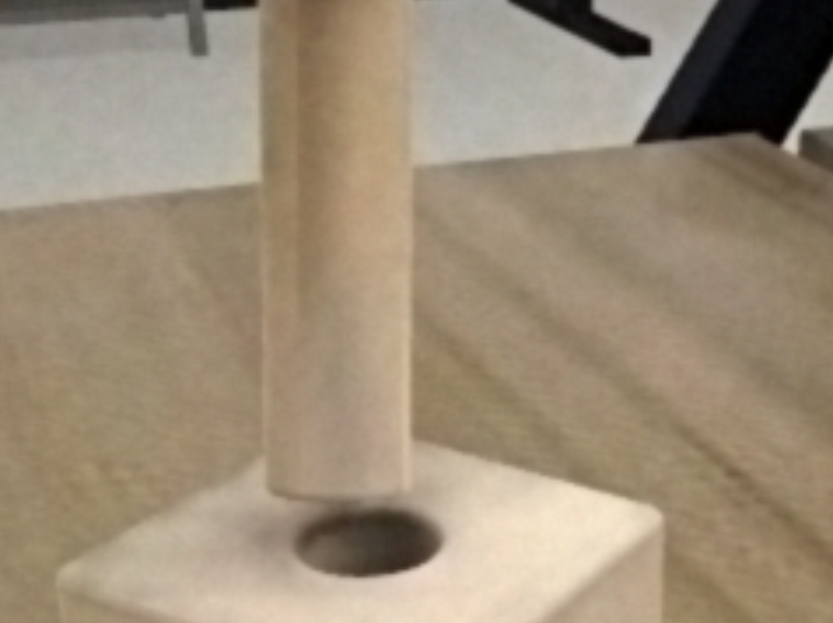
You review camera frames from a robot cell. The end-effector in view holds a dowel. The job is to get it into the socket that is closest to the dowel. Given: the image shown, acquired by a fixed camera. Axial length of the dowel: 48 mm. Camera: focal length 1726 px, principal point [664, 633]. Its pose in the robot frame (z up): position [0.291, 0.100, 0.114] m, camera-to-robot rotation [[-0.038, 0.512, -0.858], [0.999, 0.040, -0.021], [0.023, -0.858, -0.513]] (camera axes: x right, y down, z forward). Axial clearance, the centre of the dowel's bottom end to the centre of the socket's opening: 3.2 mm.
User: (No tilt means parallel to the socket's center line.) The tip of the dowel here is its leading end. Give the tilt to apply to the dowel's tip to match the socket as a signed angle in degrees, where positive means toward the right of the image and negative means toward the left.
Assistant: +4.2°

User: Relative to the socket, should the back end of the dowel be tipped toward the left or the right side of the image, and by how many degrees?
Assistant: Toward the left side, 4.2 degrees

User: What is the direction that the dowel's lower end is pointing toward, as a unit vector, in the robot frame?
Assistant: [0.31, 0.00, -0.95]

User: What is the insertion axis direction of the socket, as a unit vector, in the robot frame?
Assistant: [0.00, 0.00, -1.00]

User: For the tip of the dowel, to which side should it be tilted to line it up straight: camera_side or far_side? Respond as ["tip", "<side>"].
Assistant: ["tip", "far_side"]

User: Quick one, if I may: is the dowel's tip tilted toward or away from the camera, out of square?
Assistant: Toward
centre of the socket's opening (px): [369, 538]
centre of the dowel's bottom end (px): [337, 493]
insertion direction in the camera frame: [-0.02, 0.86, 0.51]
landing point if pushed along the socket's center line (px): [341, 537]
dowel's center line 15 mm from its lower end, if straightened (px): [319, 271]
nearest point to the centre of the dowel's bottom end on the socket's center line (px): [365, 495]
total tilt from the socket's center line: 18.3°
